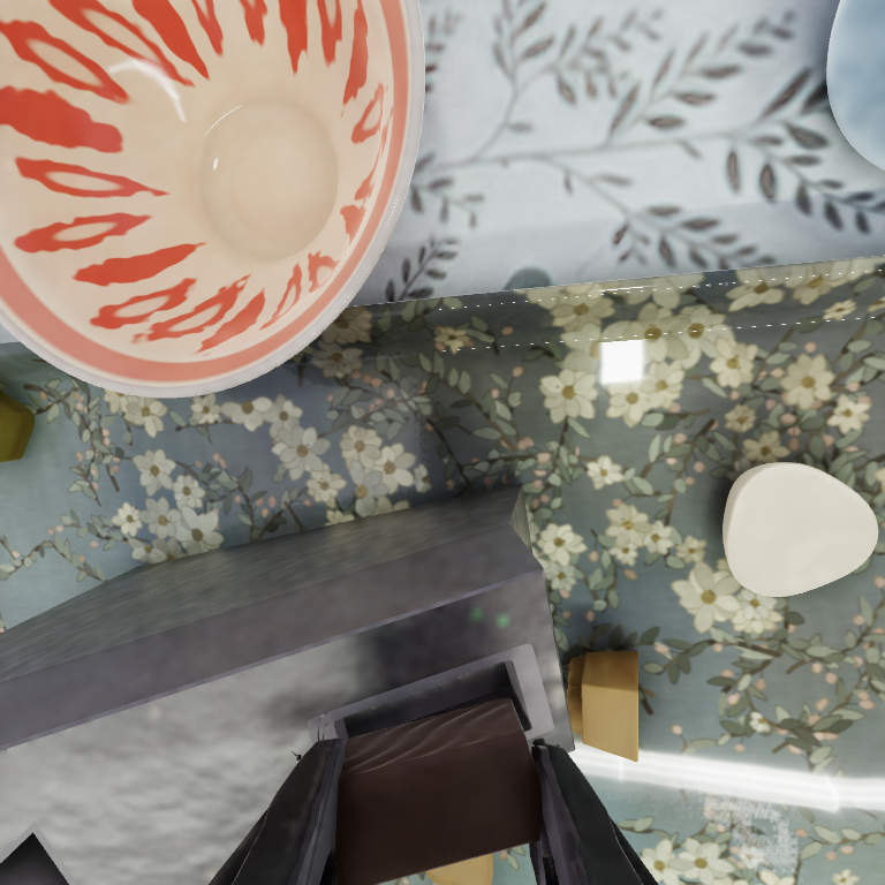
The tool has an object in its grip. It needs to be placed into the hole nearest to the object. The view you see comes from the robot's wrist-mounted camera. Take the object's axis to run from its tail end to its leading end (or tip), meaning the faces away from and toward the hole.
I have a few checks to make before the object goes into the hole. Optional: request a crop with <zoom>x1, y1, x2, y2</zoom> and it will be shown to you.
<zoom>200, 445, 640, 885</zoom>
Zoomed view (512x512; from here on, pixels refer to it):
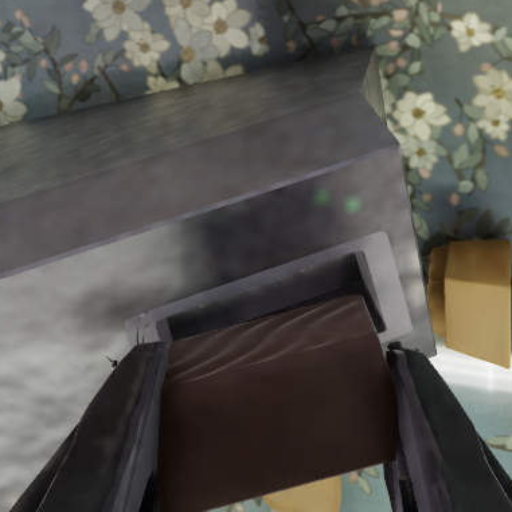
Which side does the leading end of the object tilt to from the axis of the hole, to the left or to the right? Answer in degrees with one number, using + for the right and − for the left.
6
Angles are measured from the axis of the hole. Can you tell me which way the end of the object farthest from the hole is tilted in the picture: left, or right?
Left
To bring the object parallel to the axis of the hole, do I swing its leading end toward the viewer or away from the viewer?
Toward
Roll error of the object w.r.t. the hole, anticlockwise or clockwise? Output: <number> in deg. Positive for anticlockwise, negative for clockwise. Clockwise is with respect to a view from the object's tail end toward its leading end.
-2
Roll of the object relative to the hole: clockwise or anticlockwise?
Clockwise
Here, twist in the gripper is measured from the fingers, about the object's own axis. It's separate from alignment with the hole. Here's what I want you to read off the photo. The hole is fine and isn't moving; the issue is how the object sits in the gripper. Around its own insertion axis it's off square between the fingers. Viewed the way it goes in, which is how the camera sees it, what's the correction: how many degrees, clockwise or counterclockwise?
16 degrees clockwise
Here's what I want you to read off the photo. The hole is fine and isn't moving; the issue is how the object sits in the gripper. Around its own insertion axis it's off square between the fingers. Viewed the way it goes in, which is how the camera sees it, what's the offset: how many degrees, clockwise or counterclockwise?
16 degrees counterclockwise
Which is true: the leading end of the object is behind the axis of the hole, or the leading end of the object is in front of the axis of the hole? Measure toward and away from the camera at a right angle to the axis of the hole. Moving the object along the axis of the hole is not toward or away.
Behind
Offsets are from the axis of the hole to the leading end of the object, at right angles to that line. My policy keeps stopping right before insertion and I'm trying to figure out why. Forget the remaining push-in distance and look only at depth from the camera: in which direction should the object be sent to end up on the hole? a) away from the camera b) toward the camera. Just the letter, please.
b
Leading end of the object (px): (277, 361)
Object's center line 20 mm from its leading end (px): (275, 422)
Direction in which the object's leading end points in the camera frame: [0.00, 0.16, 0.99]
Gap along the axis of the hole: 5.2 mm
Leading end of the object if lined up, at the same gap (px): (280, 352)
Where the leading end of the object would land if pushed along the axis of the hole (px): (270, 336)
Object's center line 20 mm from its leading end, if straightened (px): (308, 484)
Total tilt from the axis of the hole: 30°
